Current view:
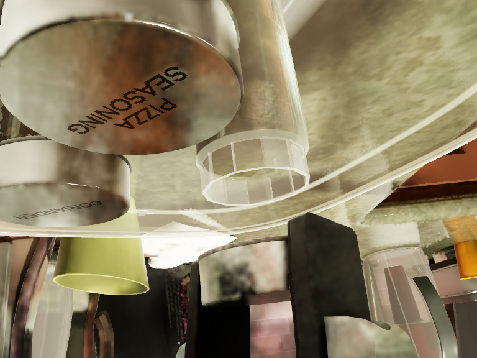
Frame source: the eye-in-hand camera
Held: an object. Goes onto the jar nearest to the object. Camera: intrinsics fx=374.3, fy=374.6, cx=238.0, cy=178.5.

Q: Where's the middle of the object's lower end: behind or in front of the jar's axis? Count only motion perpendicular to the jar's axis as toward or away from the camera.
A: in front

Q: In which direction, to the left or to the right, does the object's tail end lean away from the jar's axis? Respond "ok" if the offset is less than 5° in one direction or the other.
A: ok
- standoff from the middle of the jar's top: 23 mm
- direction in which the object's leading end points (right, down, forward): [-0.10, -0.92, 0.38]

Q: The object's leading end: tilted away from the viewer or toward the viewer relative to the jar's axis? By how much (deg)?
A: 1° away
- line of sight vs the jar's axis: 70°
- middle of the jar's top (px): (256, 188)
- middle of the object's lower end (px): (267, 252)
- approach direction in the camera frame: [-0.11, -0.92, 0.37]
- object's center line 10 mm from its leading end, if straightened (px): (271, 284)
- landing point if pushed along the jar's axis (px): (257, 186)
